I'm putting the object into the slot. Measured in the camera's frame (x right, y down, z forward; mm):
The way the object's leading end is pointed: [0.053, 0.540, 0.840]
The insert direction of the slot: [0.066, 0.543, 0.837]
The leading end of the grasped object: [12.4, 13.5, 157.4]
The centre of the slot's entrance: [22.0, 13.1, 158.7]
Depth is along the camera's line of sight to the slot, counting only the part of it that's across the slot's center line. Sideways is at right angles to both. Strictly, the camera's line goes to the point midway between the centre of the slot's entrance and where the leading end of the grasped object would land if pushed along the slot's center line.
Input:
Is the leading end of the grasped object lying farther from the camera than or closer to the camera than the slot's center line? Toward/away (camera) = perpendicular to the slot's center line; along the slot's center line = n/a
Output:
Closer

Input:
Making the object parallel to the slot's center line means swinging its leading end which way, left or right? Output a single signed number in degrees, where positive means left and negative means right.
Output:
-1

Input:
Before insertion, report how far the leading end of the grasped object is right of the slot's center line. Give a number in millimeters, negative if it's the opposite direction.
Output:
-9.4
